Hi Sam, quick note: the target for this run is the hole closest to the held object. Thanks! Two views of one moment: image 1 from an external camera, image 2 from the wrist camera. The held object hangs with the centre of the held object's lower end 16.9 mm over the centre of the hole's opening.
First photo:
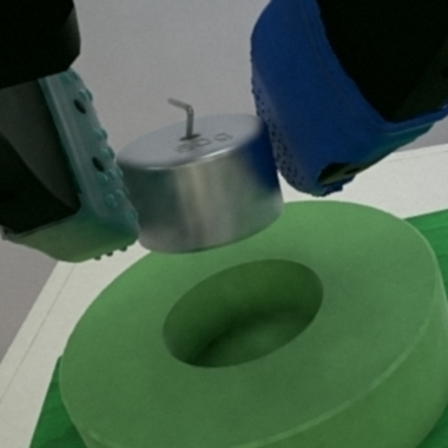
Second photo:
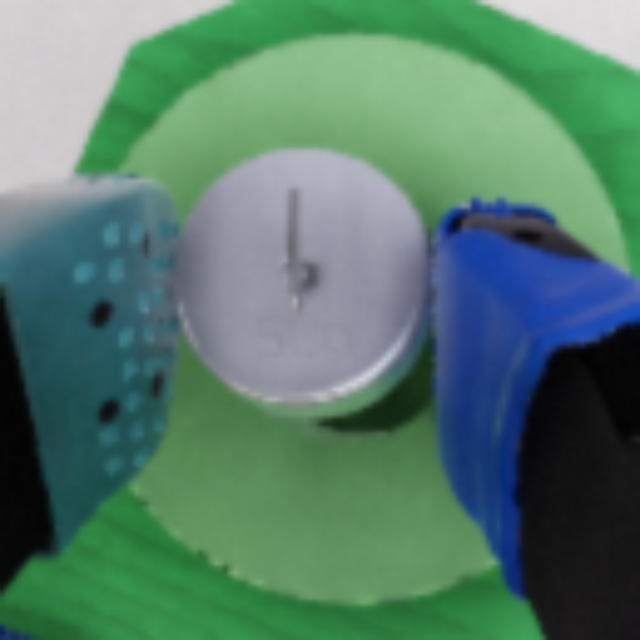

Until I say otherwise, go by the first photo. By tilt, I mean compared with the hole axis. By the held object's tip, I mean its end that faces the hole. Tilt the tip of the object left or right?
Right
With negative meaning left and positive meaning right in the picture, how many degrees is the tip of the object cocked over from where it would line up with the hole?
-7°
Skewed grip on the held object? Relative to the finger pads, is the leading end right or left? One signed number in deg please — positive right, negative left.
+1
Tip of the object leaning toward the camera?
Yes
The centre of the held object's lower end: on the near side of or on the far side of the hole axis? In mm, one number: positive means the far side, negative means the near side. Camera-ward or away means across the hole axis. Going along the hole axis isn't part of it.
+1.5
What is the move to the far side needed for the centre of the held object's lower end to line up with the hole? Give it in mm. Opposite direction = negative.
-1.5
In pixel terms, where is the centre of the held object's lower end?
x=211, y=224
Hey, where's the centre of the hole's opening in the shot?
x=241, y=310
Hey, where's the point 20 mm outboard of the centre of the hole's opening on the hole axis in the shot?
x=203, y=214
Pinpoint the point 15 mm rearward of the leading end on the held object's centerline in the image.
x=189, y=136
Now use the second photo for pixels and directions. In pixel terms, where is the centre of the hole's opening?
x=341, y=317
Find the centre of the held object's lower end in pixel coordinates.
x=313, y=301
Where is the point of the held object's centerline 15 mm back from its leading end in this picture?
x=300, y=272
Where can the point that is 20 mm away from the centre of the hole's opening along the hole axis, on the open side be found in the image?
x=298, y=314
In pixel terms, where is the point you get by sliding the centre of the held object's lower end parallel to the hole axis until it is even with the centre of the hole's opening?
x=348, y=305
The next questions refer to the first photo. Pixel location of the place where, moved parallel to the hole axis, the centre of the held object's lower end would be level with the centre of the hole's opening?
x=243, y=304
